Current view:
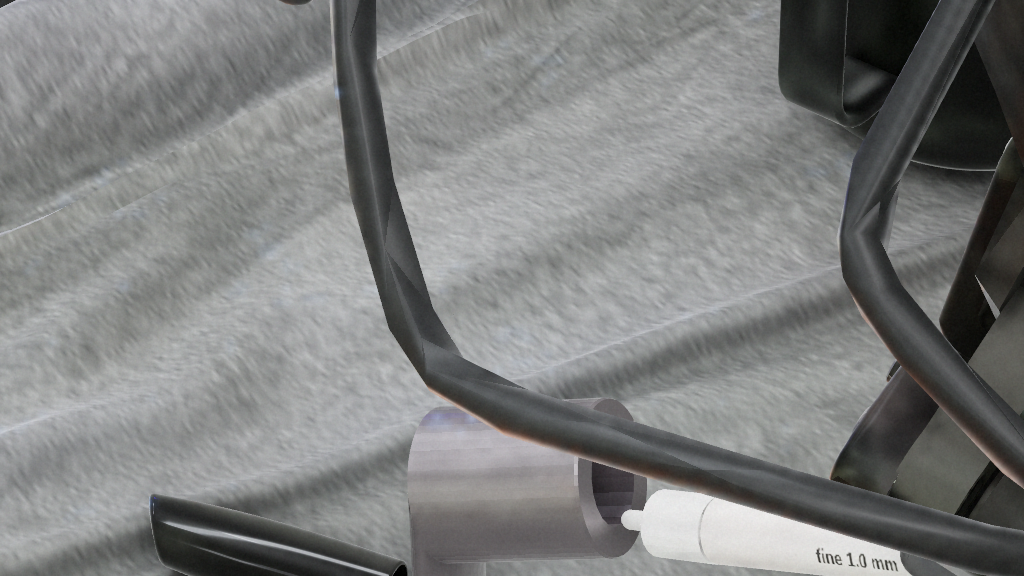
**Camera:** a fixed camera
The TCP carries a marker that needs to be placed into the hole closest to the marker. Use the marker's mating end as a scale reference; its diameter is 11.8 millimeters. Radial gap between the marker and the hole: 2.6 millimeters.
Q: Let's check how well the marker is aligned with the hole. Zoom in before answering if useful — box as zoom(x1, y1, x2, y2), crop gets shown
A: zoom(510, 246, 840, 576)
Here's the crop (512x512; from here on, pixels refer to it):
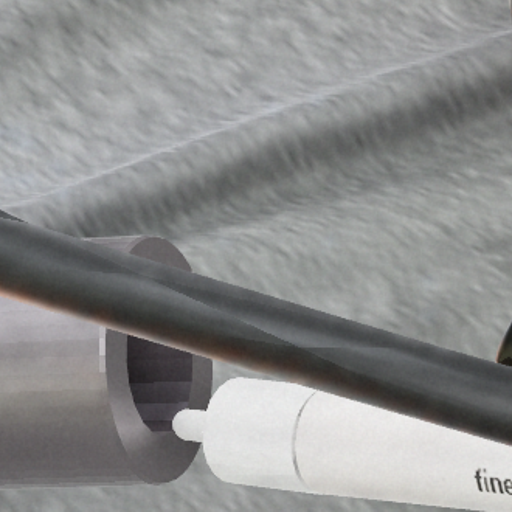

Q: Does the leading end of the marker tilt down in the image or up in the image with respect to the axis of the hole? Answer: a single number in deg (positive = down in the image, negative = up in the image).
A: -7

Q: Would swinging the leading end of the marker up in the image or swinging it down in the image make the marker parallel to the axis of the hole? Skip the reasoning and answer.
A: down

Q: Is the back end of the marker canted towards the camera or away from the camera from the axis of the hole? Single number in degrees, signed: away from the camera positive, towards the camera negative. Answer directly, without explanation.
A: -14
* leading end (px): [176, 423]
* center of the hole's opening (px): [159, 359]
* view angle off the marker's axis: 51°
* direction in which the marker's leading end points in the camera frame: [-0.75, -0.04, 0.66]
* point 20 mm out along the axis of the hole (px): [321, 353]
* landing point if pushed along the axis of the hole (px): [162, 423]
